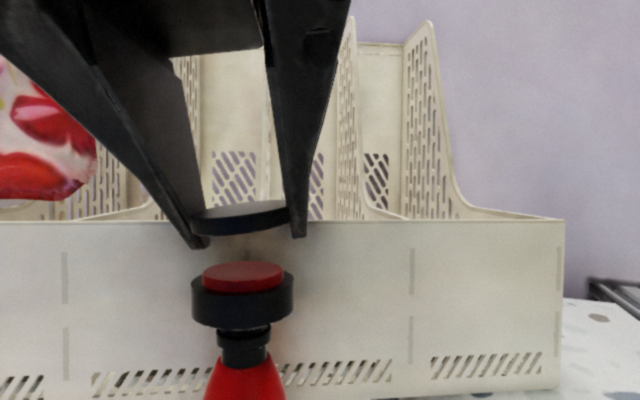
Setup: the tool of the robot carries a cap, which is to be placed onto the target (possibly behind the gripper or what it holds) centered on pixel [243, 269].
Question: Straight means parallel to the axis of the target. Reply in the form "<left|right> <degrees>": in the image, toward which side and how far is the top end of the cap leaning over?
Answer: left 7

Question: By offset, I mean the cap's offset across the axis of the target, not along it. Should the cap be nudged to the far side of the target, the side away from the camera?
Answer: No

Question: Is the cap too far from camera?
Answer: Yes

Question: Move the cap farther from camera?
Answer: No

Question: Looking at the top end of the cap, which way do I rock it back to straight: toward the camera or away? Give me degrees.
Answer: Away from the camera, 2°

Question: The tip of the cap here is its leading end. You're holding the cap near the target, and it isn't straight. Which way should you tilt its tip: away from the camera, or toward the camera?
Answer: toward

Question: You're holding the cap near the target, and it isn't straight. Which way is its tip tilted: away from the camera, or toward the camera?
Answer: away
